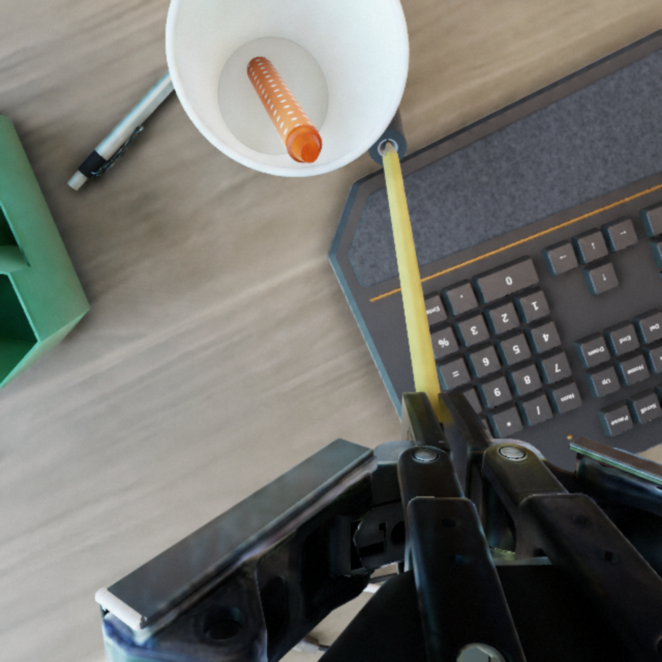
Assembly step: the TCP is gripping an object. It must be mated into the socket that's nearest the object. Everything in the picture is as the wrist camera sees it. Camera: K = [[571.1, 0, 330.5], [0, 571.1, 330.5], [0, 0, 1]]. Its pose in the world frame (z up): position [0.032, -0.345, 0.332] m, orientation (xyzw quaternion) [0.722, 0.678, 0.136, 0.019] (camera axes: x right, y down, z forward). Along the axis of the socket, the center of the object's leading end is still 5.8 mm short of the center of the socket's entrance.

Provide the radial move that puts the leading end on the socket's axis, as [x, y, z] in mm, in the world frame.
[6.3, 1.5, -3.8]

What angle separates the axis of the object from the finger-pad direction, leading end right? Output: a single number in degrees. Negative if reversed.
0

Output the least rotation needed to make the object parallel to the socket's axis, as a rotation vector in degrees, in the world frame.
[1, -3, -1]

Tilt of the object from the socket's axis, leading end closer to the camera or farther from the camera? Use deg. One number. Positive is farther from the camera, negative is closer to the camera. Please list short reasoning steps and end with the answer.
If it were straight, the object would be seen about 27° from end-on
It's seen about 30° from end-on
Its rear end leans 30 - 27 = 3° farther from the camera, so its leading end points closer to the camera
Final answer: -3

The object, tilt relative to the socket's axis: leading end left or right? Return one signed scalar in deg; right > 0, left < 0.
0

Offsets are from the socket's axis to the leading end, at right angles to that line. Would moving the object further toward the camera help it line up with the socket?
No

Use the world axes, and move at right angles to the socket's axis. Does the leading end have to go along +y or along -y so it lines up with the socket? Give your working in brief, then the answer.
Move right ≈ -0.5 mm, along [-0.14, 0.95, 0.28]
Move farther from the camera ≈ 7.5 mm, along [0.84, 0.26, -0.48]
y: -0.5 × 0.95 + 7.5 × 0.26 = 1.5 mm
Final answer: +y

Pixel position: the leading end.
(387, 139)

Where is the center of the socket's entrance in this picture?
(387, 148)

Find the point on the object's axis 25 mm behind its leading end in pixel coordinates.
(392, 169)

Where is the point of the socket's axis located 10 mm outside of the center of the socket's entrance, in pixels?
(389, 158)

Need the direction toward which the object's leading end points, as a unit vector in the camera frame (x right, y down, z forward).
[-0.02, -0.75, 0.67]

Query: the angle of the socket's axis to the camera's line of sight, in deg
28

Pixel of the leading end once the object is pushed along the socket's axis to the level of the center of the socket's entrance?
(386, 133)
